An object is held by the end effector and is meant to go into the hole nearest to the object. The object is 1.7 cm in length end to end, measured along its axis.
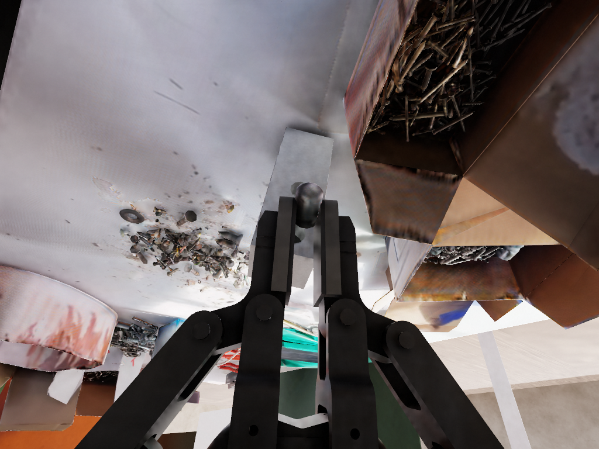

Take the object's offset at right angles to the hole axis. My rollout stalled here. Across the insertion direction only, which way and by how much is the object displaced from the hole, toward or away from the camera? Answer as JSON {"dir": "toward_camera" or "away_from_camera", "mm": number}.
{"dir": "toward_camera", "mm": 9.4}
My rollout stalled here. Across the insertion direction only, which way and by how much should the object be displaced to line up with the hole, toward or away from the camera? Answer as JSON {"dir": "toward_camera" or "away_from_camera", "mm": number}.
{"dir": "away_from_camera", "mm": 9.4}
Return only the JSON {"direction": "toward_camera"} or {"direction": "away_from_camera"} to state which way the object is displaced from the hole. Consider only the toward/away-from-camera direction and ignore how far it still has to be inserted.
{"direction": "toward_camera"}
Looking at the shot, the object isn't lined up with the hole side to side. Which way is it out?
Right
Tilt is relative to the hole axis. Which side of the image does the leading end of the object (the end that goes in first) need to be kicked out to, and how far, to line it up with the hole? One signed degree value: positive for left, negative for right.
5°
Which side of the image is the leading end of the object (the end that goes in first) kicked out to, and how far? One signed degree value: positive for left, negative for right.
-5°
